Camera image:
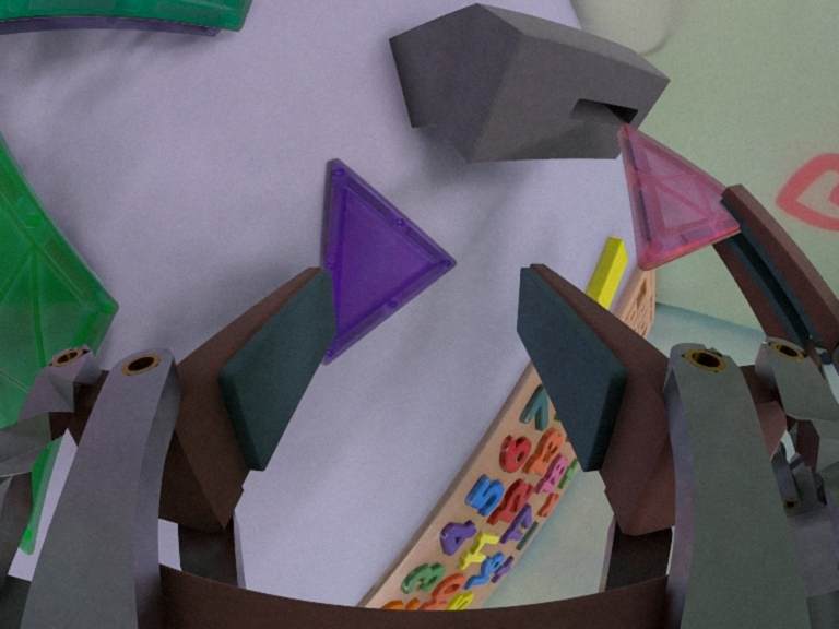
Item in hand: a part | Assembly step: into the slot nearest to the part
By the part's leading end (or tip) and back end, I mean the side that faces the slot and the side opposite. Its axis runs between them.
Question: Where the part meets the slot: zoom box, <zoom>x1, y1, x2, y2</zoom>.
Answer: <zoom>520, 60, 800, 340</zoom>
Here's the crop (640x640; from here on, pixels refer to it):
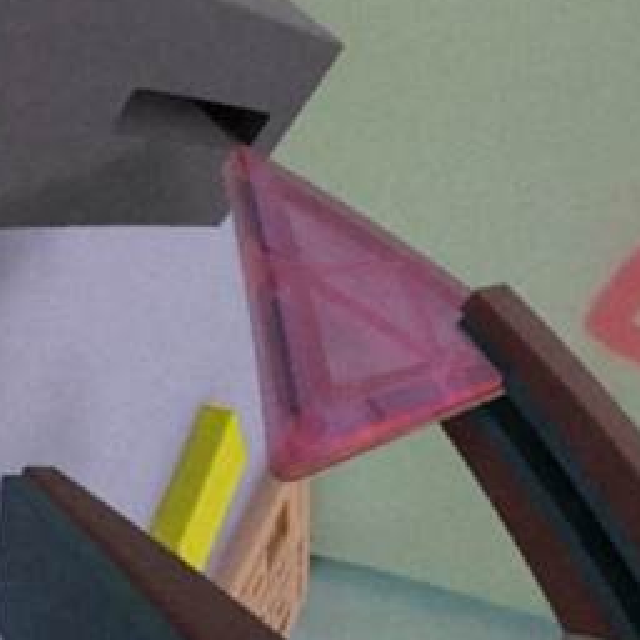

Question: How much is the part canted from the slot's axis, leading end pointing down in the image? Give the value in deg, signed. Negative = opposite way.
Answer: 3

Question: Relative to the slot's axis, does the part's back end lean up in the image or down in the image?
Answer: Up

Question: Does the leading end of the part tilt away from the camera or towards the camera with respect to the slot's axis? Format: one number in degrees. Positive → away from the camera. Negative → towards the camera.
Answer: 1

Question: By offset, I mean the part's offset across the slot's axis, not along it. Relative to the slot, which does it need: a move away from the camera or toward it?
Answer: away

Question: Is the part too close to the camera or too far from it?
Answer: Too close

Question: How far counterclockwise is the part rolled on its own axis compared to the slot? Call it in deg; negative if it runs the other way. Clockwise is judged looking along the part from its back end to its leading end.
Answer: 1

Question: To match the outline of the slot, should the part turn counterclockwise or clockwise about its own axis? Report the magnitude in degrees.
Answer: 1° clockwise
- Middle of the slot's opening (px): x=198, y=122
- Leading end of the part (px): x=231, y=156
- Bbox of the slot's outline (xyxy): [108, 87, 272, 152]
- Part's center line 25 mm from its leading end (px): x=341, y=261
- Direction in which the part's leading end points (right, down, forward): [-0.42, -0.81, 0.42]
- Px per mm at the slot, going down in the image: 5.6
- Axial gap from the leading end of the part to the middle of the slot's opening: 10 mm
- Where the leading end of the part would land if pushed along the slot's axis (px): x=192, y=118
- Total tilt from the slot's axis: 4°
